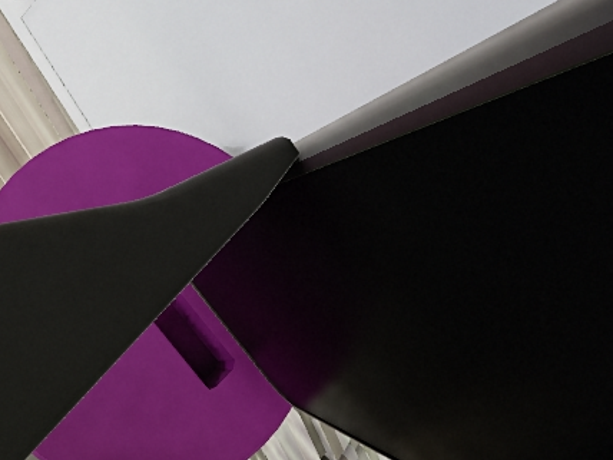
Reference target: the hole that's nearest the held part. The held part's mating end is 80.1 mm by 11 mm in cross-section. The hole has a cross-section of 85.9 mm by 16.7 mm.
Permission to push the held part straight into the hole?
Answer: No. Swing the held part's tail end 7° up in the image and 9° away from the camera, pivoting on its leading end. Shift the held part 12 mm up in the image and 11 mm towards the camera. Then slide it straight in.
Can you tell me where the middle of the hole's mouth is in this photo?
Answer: (158, 296)
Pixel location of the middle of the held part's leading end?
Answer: (227, 308)
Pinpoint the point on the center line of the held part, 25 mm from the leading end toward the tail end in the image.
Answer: (255, 314)
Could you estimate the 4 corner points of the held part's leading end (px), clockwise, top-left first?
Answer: (156, 243), (179, 224), (294, 370), (274, 390)
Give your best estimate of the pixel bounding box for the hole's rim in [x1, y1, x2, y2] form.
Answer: [75, 202, 238, 392]
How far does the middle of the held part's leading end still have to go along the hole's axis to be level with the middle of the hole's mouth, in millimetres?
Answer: 33 mm
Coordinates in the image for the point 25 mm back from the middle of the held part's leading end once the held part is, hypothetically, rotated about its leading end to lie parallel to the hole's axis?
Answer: (264, 300)
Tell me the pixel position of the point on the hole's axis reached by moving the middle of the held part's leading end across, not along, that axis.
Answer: (188, 284)
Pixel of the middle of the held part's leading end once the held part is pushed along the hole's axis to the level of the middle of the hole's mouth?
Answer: (191, 316)
